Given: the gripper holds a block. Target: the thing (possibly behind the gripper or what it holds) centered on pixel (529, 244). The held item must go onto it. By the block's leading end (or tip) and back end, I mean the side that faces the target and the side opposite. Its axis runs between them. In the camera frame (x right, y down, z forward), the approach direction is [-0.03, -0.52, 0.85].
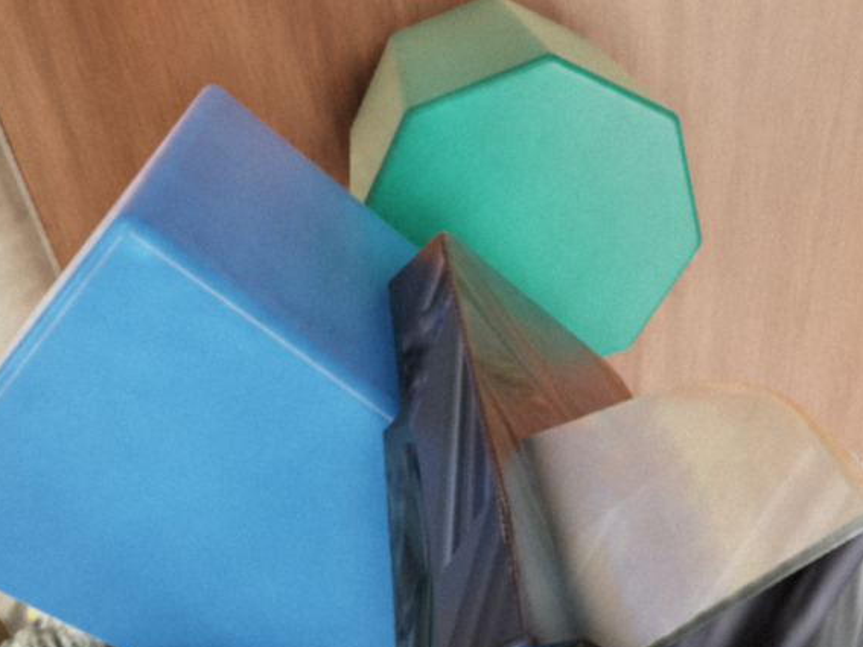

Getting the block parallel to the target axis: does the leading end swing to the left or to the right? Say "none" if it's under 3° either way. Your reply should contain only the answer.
none
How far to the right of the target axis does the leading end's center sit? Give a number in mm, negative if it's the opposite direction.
-19.3
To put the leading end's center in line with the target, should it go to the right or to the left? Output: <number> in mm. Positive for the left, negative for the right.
-19.3
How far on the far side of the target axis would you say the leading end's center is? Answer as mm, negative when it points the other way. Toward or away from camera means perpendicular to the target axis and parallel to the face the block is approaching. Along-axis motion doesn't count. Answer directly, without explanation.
+3.7
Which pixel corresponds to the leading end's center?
(373, 388)
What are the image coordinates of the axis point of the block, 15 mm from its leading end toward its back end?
(375, 490)
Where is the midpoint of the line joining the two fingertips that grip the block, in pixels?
(369, 450)
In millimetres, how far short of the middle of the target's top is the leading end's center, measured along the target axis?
16.0 mm
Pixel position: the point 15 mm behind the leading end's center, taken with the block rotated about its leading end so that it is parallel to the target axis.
(377, 490)
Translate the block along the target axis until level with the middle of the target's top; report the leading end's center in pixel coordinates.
(369, 309)
